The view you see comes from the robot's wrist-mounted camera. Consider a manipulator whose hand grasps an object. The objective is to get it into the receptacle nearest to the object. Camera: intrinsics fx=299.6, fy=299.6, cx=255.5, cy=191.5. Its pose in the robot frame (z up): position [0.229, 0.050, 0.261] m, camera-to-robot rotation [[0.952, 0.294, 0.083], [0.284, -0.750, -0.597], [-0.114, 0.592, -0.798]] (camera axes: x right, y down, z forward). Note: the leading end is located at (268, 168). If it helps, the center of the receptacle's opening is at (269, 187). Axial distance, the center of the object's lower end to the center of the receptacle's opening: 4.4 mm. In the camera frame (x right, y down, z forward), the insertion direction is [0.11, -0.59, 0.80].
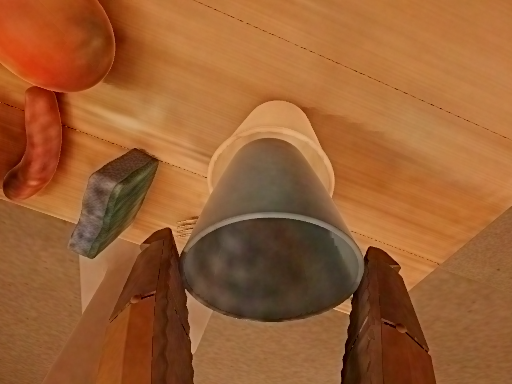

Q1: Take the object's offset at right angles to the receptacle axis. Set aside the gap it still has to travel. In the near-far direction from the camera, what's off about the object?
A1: It's too near the camera.
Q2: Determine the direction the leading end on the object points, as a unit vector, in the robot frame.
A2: [-0.11, 0.04, -0.99]
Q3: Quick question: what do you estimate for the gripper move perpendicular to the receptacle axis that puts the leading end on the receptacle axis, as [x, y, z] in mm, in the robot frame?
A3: [5.8, -17.1, 0.0]
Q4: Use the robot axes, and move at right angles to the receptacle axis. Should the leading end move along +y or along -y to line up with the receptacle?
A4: -y
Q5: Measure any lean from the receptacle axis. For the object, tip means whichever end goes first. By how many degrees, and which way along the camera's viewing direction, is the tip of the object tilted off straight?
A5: 4° toward the camera
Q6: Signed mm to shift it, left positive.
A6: -2.3 mm
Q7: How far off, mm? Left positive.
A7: 2.3 mm
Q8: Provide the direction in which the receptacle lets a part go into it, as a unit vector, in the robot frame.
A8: [0.00, 0.00, -1.00]
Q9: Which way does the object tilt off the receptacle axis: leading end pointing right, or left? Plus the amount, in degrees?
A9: left, 6°
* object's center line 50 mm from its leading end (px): (269, 225)
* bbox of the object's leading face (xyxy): [231, 136, 305, 196]
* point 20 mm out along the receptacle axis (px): (266, 205)
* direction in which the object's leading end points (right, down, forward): [0.02, -0.65, 0.76]
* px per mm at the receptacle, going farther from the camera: 1.2
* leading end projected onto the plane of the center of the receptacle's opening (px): (268, 165)
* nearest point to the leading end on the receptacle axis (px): (268, 191)
